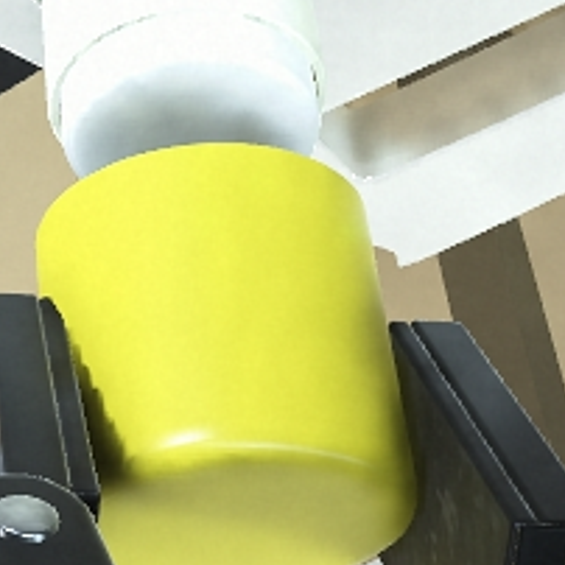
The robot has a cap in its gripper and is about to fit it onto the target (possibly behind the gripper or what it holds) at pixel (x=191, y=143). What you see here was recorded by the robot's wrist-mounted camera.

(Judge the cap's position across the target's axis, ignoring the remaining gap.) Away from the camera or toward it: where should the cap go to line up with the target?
Toward it
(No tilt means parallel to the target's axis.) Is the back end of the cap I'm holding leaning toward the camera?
No.
